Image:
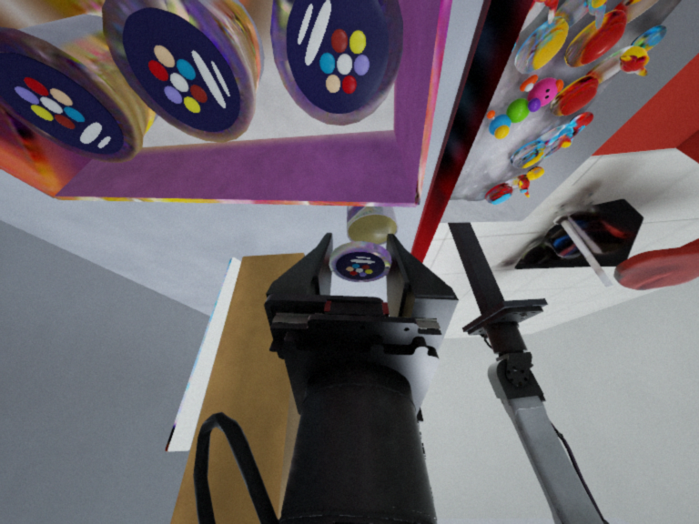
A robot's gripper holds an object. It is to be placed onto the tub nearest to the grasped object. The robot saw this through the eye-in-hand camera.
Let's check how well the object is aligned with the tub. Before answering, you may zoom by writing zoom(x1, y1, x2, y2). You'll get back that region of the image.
zoom(300, 200, 400, 300)
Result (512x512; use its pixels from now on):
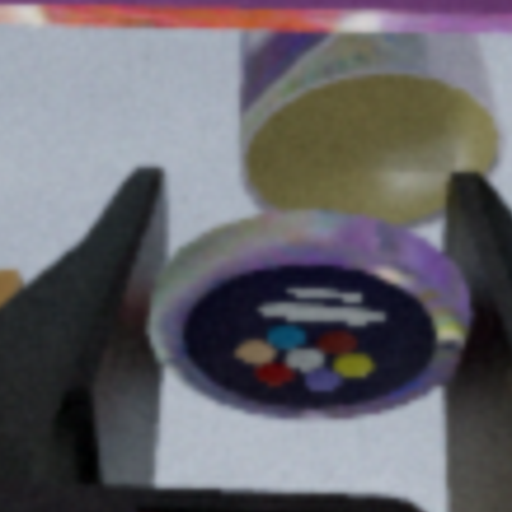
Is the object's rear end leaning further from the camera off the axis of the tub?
no
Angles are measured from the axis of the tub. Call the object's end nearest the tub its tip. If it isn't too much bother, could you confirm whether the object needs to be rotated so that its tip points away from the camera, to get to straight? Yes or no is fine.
No
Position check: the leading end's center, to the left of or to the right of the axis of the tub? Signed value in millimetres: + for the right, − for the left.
-11.9
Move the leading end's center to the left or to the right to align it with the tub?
right
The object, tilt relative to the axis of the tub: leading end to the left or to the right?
right
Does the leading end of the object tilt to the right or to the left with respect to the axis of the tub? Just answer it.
right
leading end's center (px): [309, 314]
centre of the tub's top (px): [371, 163]
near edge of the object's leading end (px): [295, 209]
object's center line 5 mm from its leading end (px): [309, 341]
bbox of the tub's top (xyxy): [286, 105, 457, 214]
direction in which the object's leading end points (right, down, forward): [0.05, -0.81, 0.58]
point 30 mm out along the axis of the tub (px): [389, 317]
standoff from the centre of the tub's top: 28.8 mm
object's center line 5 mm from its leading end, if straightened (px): [311, 342]
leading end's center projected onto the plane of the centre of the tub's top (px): [299, 166]
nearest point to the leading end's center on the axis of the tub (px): [388, 310]
